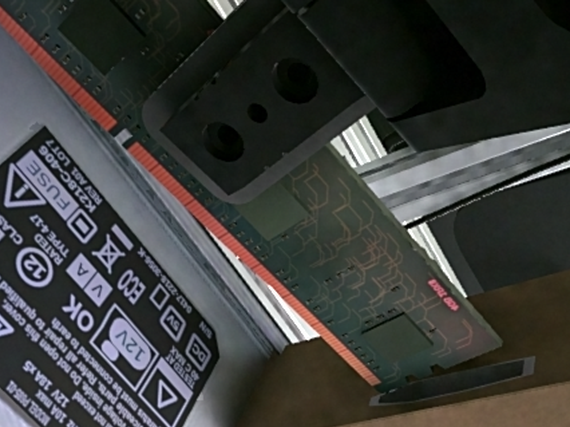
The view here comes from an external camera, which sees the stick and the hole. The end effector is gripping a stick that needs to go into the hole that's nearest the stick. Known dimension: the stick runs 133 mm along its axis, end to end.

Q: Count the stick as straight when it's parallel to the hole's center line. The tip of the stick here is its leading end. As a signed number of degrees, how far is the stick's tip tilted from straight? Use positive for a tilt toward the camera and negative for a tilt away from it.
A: +4°
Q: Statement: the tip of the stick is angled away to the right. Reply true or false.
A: true
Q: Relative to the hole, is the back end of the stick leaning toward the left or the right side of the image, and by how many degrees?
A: Toward the left side, 10 degrees
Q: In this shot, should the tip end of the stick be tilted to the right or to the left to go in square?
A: It should be tilted to the left.
